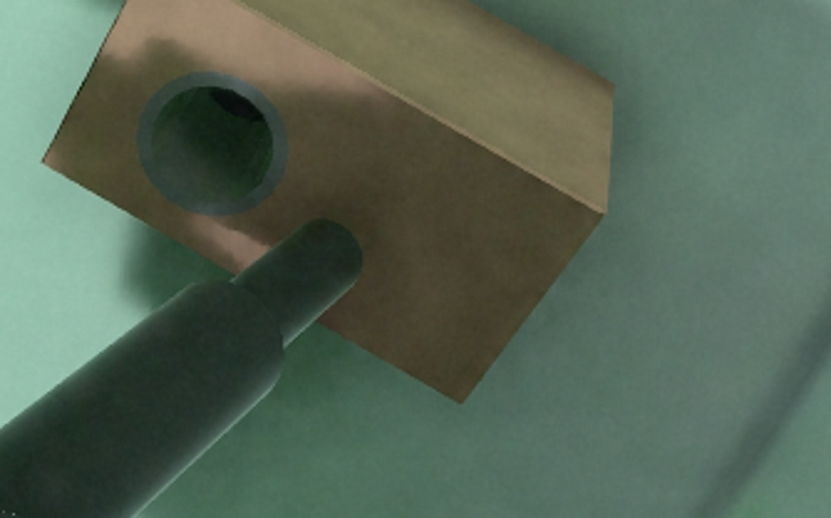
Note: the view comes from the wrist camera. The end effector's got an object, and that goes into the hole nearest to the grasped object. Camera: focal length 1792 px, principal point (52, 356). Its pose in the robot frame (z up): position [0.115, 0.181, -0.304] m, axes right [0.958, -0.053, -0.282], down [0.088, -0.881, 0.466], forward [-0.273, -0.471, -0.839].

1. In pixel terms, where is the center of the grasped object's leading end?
(328, 253)
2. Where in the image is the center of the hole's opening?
(211, 145)
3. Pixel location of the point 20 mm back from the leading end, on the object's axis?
(239, 328)
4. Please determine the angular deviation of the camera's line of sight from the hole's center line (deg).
25
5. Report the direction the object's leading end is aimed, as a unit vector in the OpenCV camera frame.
[0.52, -0.38, 0.77]
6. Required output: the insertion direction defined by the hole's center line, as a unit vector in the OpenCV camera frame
[0.28, -0.47, 0.84]
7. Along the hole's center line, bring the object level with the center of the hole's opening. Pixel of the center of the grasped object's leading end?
(339, 224)
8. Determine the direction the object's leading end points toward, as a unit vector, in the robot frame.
[0.25, -0.06, -0.97]
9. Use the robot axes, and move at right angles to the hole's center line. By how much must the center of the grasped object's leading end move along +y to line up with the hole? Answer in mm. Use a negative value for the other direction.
7.7
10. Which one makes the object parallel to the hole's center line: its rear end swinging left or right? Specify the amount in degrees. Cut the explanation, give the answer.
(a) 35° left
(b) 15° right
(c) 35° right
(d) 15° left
b
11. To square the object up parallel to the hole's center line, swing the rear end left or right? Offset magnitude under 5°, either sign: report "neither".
Right
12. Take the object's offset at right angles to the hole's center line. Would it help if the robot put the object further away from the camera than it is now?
No
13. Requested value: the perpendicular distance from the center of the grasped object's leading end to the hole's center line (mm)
15.1
